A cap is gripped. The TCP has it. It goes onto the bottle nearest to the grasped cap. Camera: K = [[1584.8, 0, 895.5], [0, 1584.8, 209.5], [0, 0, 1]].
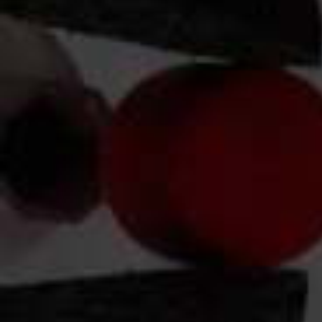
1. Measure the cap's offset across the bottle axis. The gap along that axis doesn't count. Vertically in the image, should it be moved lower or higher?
Lower

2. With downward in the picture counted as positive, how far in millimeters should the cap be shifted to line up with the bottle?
+1.0 mm

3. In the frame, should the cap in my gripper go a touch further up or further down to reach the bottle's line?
down

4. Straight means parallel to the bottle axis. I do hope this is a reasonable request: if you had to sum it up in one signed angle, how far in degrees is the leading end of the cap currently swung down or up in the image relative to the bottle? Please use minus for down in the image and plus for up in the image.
-4°

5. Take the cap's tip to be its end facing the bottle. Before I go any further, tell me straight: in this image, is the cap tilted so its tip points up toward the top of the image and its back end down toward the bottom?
No

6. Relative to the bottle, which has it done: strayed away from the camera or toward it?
away

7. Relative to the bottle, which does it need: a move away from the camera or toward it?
toward

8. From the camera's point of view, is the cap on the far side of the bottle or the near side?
The far side
